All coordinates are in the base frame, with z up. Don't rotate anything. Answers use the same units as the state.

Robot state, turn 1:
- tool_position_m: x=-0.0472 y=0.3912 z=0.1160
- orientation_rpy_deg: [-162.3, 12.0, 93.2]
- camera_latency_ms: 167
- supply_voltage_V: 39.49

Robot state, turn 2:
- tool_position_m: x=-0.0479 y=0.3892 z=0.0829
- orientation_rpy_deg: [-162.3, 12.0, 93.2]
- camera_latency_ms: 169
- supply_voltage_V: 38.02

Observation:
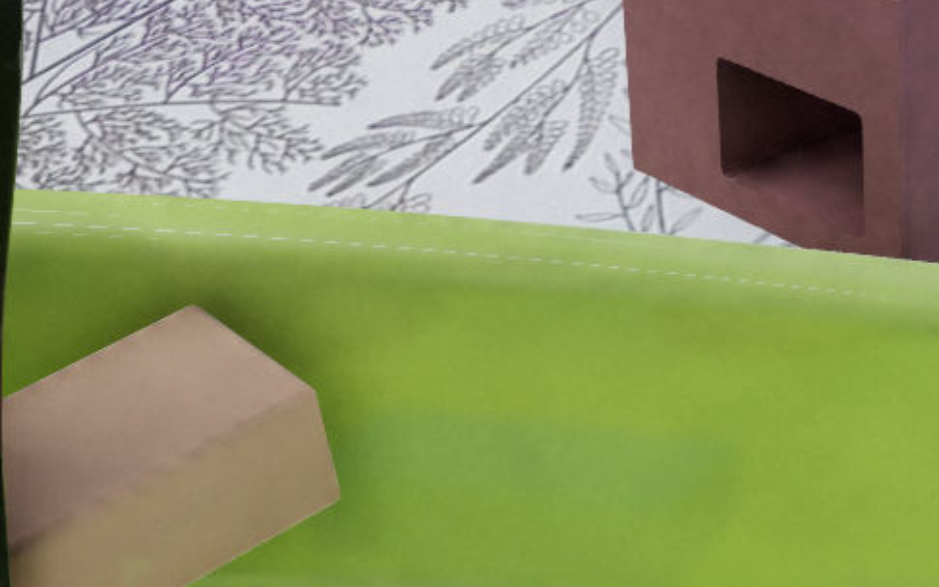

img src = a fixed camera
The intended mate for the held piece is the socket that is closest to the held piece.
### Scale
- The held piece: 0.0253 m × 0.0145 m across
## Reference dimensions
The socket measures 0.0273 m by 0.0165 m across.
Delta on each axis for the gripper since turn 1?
x=-0.0007 y=-0.0020 z=-0.0331
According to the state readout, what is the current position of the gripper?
x=-0.0479 y=0.3892 z=0.0829
